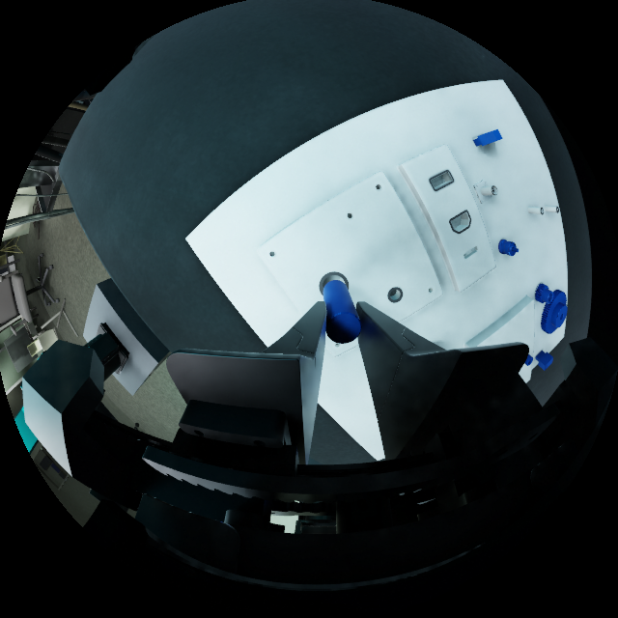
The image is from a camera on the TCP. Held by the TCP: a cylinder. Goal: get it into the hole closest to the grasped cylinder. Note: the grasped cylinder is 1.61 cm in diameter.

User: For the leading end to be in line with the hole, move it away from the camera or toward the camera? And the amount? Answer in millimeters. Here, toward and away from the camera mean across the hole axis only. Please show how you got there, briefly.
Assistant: Leading end at x=335, y=291, hole at x=333, y=286
Gap along the axis ≈ 21.0 mm
Pushed straight in, it lands at x=333, y=282
Its miss has a component of 3.5 px toward the camera
Scale that way ≈ 1.29 px/mm
Offset = 3.5 / 1.29 = 2.7 mm
Final answer: 2.7 mm away

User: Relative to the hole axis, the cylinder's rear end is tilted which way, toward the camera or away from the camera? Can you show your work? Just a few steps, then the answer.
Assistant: If it were straight, the cylinder would be seen about 18° from end-on
It's seen about 20° from end-on
Its rear end leans 20 - 18 = 2° away from the camera, so its leading end points toward the camera
Final answer: Away

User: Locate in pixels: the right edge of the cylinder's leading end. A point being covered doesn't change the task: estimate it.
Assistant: x=347, y=289

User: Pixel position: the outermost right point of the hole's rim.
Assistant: x=345, y=283

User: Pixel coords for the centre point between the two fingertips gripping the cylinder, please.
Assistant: x=337, y=311

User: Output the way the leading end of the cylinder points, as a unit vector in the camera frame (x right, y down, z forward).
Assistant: [0.04, -0.41, 0.91]

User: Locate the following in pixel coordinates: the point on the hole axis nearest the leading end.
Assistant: x=335, y=295

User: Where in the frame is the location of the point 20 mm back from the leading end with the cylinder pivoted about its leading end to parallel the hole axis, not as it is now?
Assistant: x=337, y=302
